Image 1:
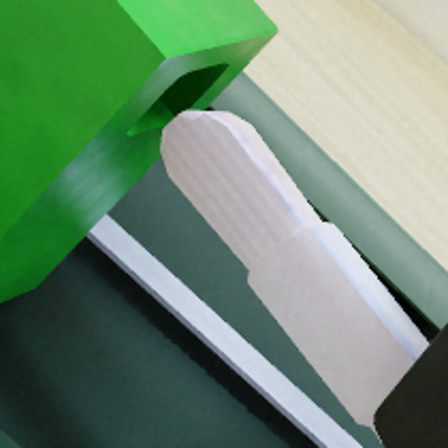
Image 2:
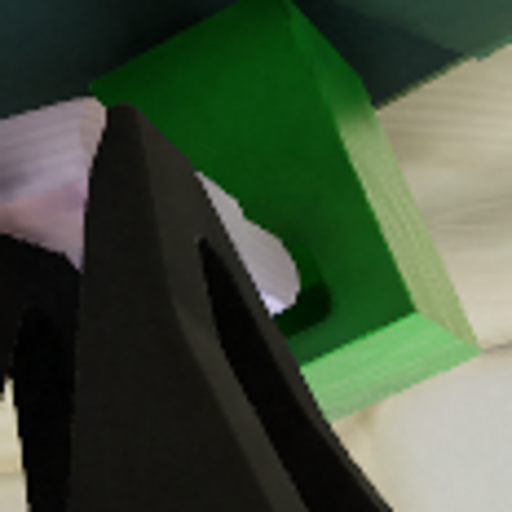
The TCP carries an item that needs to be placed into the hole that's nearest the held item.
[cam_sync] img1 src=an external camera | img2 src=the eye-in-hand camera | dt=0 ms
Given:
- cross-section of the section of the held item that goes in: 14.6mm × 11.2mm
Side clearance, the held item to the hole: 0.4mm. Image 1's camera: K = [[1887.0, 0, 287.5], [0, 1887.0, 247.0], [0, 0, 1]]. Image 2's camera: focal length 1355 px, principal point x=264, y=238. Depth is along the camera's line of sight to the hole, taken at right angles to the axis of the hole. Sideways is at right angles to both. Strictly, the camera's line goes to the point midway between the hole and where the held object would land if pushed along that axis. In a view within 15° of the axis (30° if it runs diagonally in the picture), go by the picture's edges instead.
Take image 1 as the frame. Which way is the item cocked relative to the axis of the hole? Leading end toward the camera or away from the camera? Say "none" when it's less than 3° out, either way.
none
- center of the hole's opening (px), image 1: x=179, y=98
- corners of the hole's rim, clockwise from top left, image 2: x=210, y=284, x=306, y=236, x=338, y=314, x=240, y=361
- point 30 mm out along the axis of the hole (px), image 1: x=336, y=281
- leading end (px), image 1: x=187, y=120
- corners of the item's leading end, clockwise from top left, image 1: x=149, y=139, x=193, y=101, x=224, y=103, x=182, y=139
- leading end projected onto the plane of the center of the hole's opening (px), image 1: x=175, y=106
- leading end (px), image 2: x=254, y=289
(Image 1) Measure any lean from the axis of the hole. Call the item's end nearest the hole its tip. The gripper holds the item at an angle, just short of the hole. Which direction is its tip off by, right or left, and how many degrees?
Right, 3 degrees
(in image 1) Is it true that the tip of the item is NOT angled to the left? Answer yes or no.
yes
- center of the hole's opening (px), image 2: x=273, y=298
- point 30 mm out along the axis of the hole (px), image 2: x=187, y=258
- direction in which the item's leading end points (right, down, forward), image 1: [-0.61, -0.78, 0.12]
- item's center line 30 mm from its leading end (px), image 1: x=335, y=309
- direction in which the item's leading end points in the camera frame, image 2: [0.35, 0.24, 0.91]
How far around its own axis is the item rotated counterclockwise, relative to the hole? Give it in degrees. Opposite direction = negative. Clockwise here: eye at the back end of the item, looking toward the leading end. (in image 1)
-13
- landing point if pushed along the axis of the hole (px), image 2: x=260, y=292
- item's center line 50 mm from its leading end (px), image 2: x=81, y=188
